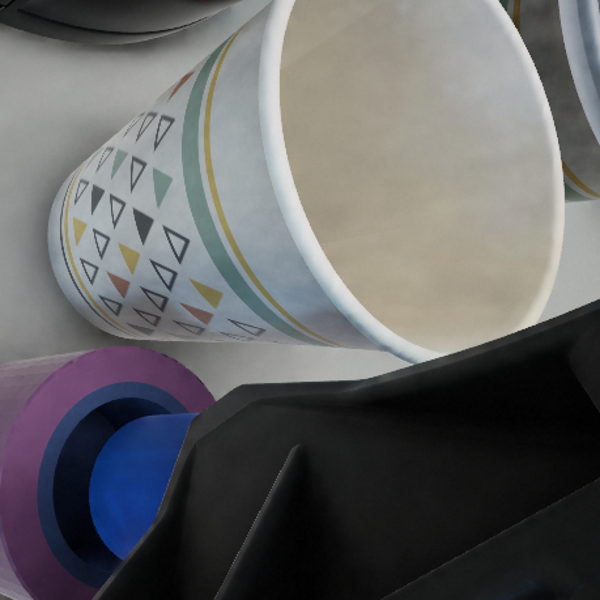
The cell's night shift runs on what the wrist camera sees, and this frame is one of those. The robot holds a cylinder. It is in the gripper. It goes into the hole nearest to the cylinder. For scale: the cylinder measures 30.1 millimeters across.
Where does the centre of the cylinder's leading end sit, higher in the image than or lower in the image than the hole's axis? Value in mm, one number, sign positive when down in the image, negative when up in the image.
0.5
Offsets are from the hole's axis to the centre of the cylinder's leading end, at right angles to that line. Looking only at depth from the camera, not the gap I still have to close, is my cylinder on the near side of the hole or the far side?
It's on the far side.
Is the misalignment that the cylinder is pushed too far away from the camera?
Yes
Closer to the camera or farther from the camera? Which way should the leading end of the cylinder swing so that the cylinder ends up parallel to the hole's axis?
closer
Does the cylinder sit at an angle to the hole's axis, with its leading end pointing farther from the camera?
yes
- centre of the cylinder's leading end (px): (154, 489)
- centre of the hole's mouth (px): (130, 483)
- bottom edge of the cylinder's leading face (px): (144, 566)
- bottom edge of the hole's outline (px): (117, 574)
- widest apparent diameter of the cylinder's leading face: 151 px
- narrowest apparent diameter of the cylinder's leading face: 125 px
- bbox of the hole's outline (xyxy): [53, 397, 198, 574]
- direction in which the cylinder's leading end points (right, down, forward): [-0.56, 0.15, 0.81]
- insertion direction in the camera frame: [-0.61, 0.13, 0.78]
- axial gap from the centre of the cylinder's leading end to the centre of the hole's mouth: 7.1 mm
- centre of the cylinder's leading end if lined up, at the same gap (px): (148, 486)
